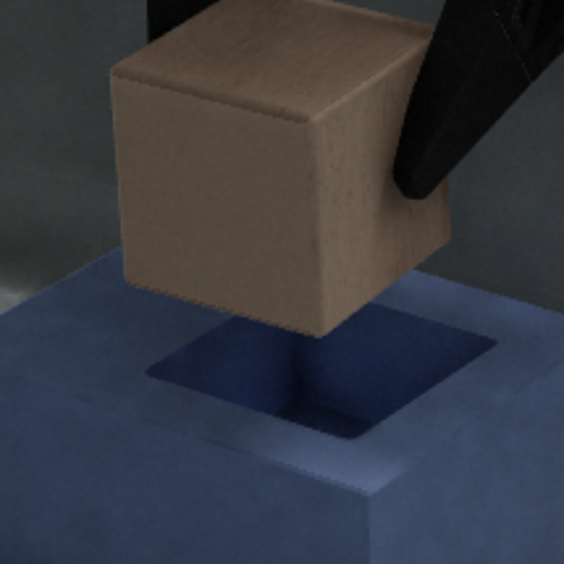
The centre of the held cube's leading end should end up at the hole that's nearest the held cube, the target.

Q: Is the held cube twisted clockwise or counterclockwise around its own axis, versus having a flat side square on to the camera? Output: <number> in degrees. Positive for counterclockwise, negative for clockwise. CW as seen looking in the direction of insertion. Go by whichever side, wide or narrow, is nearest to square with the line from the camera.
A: -35

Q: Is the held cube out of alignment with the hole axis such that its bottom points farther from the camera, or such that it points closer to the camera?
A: farther

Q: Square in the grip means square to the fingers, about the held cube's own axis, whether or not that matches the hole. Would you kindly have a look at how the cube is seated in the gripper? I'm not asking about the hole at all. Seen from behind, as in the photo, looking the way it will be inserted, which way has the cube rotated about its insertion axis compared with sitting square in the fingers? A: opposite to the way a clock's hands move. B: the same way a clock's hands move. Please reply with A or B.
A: B

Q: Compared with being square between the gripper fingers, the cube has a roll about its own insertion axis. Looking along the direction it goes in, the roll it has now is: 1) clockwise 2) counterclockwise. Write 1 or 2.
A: 1

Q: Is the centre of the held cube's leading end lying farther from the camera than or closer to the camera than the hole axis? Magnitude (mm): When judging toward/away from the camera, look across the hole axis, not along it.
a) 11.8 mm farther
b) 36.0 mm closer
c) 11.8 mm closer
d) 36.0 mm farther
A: c

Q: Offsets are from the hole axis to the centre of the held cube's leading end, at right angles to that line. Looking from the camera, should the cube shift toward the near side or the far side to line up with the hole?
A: Far side

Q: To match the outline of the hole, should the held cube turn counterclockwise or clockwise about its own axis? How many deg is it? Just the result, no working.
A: clockwise, 2 degrees

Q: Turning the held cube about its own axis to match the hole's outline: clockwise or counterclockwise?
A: clockwise

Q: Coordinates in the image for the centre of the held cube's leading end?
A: [289, 264]

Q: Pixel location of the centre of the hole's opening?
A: [322, 357]

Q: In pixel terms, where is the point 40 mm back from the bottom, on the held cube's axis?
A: [279, 71]

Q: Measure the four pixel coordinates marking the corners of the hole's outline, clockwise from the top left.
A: [139, 373], [295, 279], [501, 341], [351, 441]

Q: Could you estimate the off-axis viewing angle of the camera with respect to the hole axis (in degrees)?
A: 63 degrees

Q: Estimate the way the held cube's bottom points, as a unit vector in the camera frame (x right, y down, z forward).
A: [0.01, 0.86, 0.50]

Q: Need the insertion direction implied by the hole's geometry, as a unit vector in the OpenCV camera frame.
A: [-0.02, 0.88, 0.47]

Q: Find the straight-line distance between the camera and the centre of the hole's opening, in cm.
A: 76.1 cm

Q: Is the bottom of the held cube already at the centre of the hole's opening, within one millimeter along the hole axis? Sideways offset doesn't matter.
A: no

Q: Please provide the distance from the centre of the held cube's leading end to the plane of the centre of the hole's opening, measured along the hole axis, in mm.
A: 25.7 mm

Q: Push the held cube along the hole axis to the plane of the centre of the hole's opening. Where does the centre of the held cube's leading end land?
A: [291, 385]
